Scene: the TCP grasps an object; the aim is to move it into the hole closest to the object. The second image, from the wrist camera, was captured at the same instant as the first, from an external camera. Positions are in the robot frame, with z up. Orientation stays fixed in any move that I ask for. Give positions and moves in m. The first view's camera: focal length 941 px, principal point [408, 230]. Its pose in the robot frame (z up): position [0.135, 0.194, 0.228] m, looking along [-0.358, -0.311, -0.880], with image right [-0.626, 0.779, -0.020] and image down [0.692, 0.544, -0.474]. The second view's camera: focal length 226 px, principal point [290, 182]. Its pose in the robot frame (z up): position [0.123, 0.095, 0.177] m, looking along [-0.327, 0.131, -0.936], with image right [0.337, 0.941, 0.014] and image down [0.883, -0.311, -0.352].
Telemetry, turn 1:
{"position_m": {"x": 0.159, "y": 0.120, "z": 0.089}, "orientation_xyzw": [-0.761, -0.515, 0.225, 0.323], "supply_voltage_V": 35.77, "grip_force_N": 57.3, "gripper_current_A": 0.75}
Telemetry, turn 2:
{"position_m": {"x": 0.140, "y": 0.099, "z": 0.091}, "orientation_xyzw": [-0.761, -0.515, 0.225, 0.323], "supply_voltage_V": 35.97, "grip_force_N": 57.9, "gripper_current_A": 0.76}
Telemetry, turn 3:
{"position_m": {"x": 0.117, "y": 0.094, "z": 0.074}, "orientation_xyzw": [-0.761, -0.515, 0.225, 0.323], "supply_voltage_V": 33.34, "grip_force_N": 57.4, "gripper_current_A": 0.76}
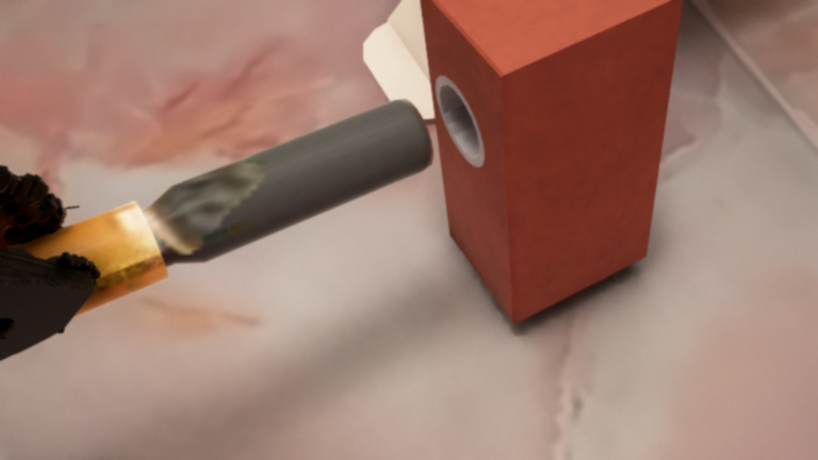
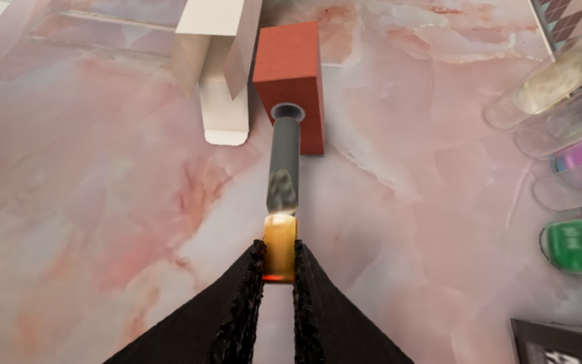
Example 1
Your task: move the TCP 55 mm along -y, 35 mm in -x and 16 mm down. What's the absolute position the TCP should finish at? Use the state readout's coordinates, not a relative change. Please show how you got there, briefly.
Now at {"x": 0.117, "y": 0.094, "z": 0.074}
Move by {"x": -0.035, "y": -0.055, "z": -0.016}
x: 0.117 - 0.035 = 0.082
y: 0.094 - 0.055 = 0.039
z: 0.074 - 0.016 = 0.058
Answer: {"x": 0.082, "y": 0.039, "z": 0.058}
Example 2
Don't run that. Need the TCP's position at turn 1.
{"x": 0.159, "y": 0.120, "z": 0.089}
